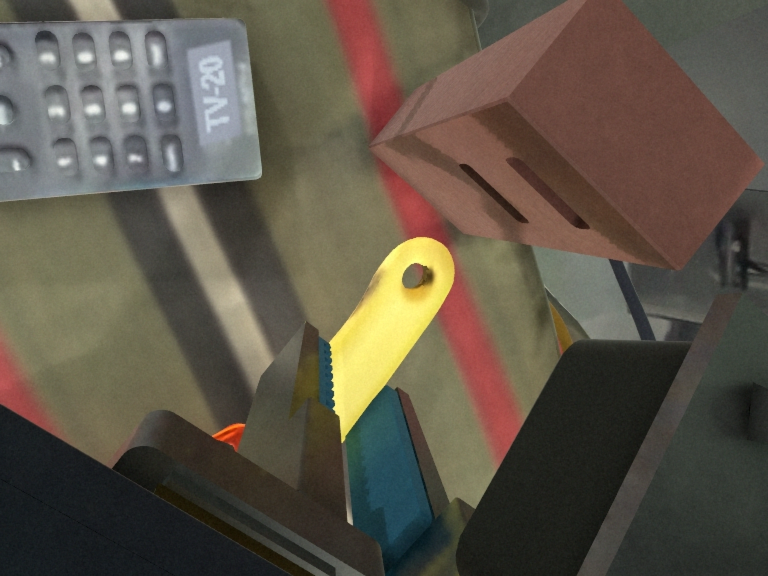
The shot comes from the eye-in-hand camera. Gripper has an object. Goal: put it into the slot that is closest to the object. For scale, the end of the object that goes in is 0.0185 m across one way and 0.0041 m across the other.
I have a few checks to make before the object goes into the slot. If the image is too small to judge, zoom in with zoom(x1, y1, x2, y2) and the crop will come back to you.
zoom(210, 10, 580, 380)
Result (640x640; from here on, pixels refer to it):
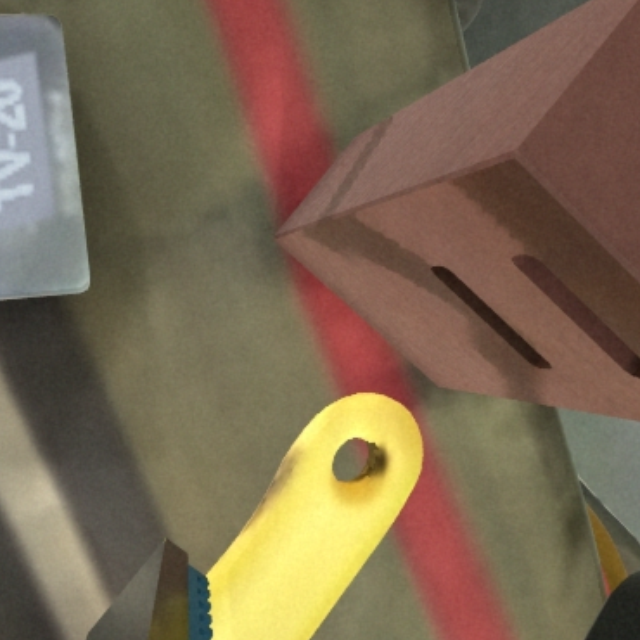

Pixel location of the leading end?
[400, 404]

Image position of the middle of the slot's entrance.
[491, 318]

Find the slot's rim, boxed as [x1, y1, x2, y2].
[431, 265, 550, 369]

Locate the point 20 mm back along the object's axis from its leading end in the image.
[314, 527]

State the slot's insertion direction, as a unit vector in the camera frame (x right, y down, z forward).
[0.63, -0.78, 0.03]

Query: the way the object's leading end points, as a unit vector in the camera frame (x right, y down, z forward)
[0.57, -0.82, 0.03]

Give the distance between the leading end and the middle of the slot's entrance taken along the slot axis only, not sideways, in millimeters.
17

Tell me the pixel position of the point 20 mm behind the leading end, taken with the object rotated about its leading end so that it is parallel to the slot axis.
[306, 521]

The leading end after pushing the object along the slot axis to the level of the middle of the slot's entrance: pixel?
[480, 305]

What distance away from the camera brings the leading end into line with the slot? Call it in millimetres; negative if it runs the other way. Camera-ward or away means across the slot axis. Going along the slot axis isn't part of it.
2

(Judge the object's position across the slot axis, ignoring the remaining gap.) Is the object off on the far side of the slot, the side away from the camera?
No

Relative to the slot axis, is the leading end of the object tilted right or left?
left

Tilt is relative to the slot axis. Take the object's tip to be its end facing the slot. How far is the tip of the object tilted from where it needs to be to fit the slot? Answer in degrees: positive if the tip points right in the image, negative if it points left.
-4°

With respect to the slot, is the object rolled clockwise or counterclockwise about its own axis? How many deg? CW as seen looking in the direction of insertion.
16° clockwise

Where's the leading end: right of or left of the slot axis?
left

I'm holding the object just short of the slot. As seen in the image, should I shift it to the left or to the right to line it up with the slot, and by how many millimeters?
To the right, 2 mm
